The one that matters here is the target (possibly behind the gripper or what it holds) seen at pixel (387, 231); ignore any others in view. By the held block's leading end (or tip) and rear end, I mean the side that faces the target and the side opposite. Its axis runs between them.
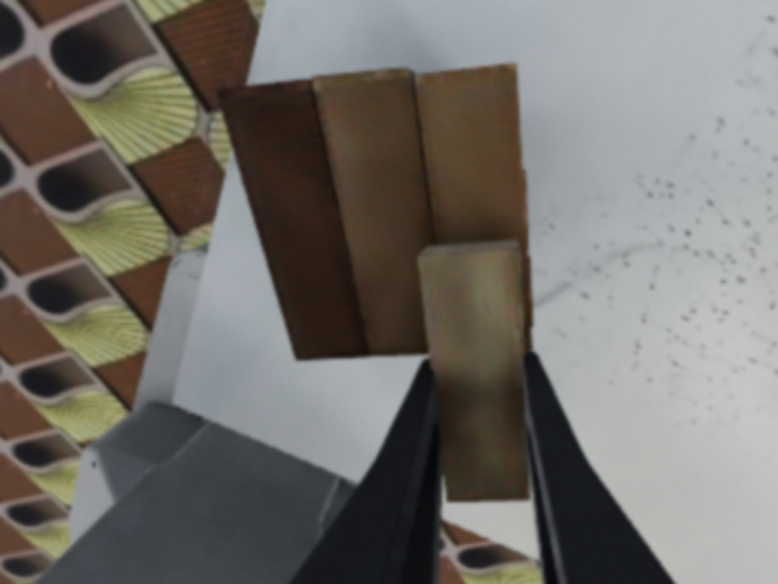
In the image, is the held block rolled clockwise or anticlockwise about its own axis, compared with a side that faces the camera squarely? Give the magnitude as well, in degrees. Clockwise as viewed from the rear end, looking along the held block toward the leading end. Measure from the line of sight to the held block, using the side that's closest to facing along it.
7° anticlockwise
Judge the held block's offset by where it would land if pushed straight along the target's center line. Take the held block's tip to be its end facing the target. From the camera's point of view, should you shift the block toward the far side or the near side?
The near side
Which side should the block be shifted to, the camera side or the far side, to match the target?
The camera side, 26.0 mm.
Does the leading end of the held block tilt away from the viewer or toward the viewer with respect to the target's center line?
Away
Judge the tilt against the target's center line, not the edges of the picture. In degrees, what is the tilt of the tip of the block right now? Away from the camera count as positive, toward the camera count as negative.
+4°
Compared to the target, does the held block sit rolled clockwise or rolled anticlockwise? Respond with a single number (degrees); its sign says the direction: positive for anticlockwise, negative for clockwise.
-1
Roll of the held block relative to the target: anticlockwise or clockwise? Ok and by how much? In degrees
1° clockwise
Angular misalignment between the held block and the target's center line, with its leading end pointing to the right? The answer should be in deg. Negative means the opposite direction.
+1
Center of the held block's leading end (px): [481, 367]
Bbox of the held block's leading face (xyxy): [426, 239, 527, 472]
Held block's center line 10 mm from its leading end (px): [480, 385]
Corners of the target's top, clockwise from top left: [308, 76], [409, 61], [449, 354], [370, 360]
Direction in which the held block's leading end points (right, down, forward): [0.07, -0.33, 0.94]
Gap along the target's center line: 5.4 mm
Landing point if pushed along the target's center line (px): [481, 357]
